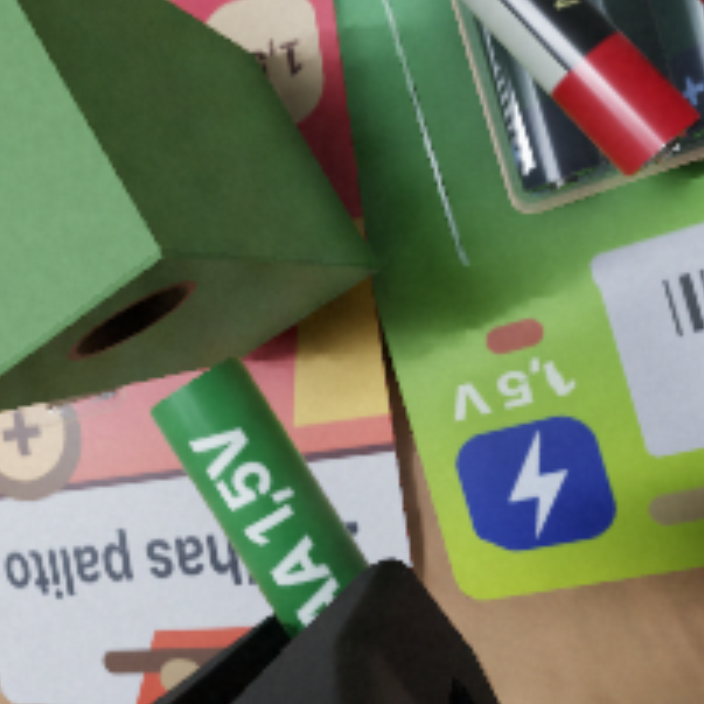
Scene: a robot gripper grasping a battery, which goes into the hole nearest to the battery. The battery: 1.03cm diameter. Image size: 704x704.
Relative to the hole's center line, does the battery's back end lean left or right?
right
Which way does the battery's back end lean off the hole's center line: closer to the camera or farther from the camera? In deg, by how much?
farther, 5°
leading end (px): x=191, y=381
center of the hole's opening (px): x=132, y=321
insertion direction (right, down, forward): [-0.49, -0.87, 0.07]
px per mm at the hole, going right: 10.4
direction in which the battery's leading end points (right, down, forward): [-0.53, -0.85, -0.01]
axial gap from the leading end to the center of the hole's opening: 8 mm
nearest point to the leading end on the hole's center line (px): x=172, y=391
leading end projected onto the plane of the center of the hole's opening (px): x=151, y=311
